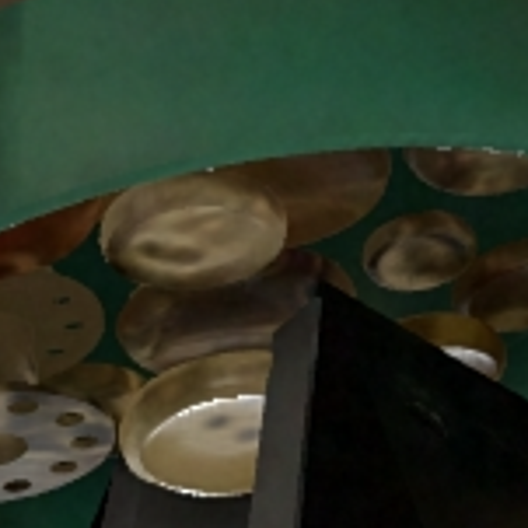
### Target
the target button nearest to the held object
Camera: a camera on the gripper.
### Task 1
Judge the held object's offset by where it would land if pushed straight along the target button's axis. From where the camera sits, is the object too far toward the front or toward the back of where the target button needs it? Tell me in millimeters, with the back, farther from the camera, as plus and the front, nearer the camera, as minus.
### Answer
-6 mm
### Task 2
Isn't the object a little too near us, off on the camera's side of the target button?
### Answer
Yes
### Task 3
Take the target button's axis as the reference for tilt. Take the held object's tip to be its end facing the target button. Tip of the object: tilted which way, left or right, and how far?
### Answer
4° to the right
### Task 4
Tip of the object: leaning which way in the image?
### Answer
Right
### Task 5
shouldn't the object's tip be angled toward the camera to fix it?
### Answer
yes
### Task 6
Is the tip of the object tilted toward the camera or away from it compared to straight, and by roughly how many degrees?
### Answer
Away from the camera, 4°
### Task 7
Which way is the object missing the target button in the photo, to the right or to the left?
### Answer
It's missing it to the left.
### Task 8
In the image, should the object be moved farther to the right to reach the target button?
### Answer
Yes
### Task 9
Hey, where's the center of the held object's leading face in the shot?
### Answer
(234, 402)
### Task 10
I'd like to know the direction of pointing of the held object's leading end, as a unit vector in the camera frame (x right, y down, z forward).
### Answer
[-0.09, -0.68, 0.73]
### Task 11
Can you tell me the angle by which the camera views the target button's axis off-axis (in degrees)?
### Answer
62
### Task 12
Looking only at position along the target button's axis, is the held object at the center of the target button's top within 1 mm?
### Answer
no
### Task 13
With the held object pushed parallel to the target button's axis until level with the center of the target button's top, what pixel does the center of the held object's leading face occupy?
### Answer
(219, 299)
